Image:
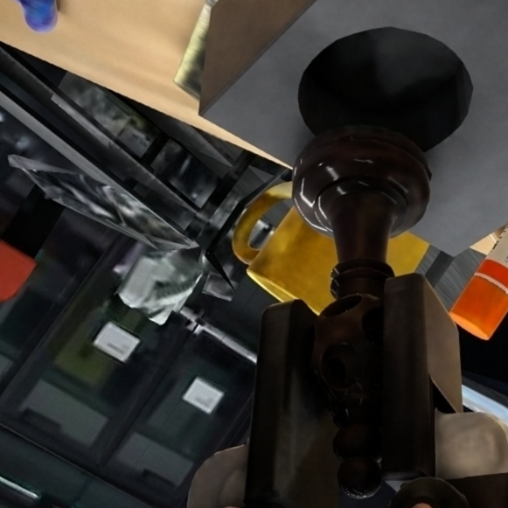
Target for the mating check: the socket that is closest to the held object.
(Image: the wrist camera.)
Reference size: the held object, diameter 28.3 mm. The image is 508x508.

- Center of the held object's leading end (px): (361, 171)
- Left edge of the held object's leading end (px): (291, 173)
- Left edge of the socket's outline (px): (296, 102)
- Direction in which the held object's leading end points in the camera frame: [-0.02, -0.83, 0.55]
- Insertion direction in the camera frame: [-0.03, -0.84, 0.55]
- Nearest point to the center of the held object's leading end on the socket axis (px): (385, 110)
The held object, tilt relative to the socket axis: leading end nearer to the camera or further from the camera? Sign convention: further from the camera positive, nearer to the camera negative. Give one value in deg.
1
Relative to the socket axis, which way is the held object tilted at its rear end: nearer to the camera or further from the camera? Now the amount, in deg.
Nearer, 1°
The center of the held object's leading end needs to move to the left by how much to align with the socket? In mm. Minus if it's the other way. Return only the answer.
-5.2
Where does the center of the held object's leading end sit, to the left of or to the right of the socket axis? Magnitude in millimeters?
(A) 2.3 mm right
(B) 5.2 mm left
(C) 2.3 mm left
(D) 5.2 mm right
B
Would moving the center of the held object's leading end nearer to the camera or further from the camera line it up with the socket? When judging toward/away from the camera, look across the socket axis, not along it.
Nearer
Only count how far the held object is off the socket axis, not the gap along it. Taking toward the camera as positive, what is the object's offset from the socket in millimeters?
-16.9 mm
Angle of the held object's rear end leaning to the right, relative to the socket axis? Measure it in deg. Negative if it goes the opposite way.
-1
